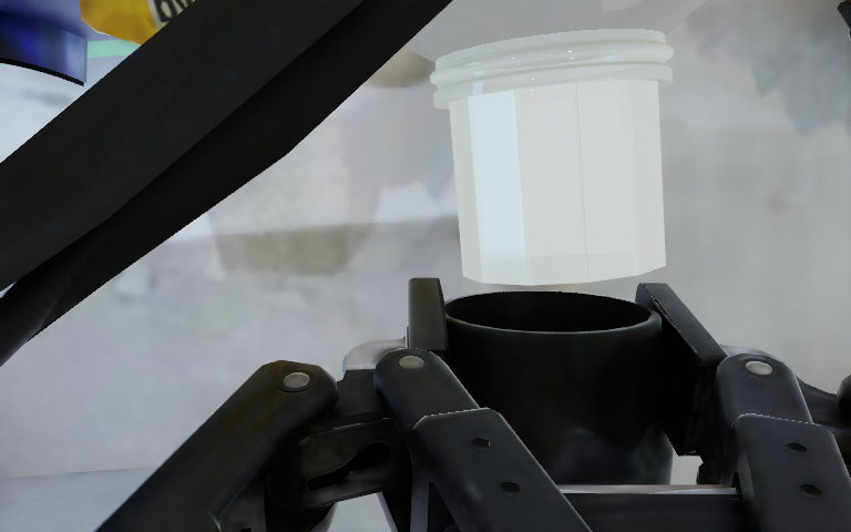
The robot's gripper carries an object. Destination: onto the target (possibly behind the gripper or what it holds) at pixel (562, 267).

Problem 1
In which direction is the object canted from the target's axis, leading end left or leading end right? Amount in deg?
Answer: right, 5 deg

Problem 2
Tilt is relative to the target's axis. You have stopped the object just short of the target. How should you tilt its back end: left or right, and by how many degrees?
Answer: Right, 5°
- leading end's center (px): (544, 308)
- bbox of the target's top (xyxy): [466, 252, 665, 285]
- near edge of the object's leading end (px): (544, 334)
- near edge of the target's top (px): (565, 284)
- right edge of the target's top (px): (665, 260)
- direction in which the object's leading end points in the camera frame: [-0.01, -0.99, -0.14]
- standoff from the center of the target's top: 8.5 mm
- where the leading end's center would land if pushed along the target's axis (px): (542, 268)
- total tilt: 5 deg
